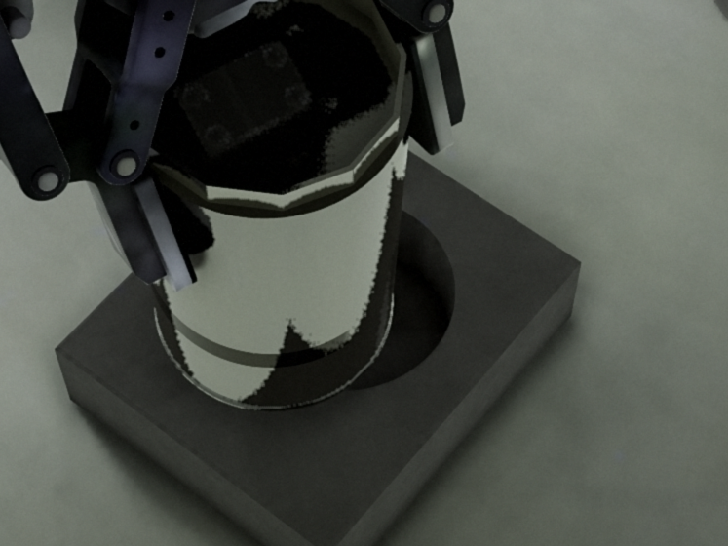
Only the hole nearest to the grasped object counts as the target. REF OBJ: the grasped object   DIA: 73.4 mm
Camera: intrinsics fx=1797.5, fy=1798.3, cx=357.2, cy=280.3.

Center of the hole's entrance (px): (342, 290)
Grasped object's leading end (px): (273, 300)
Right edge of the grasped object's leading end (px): (392, 294)
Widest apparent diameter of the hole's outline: 226 px
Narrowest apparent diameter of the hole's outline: 194 px
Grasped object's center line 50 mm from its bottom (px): (271, 225)
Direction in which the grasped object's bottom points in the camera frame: [-0.03, 0.44, 0.90]
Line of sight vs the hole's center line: 30.5°
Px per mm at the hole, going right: 3.1
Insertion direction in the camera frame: [0.01, 0.51, 0.86]
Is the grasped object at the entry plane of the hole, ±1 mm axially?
No
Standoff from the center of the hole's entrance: 28.9 mm
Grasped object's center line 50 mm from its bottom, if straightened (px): (265, 212)
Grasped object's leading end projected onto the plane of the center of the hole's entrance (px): (278, 345)
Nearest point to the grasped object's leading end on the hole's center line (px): (340, 243)
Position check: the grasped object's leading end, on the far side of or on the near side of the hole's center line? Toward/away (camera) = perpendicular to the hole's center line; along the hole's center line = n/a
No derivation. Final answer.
Near side
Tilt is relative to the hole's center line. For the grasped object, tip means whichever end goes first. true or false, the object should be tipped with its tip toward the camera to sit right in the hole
true
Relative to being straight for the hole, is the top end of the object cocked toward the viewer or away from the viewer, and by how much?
Toward the viewer, 5.1°
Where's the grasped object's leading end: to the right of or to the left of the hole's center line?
Left
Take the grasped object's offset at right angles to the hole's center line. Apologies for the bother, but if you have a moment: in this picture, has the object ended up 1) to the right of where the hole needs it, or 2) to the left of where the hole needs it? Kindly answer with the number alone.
2
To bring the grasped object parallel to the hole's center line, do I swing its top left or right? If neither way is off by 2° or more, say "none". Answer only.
none
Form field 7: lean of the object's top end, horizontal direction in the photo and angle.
Right, 1.5°
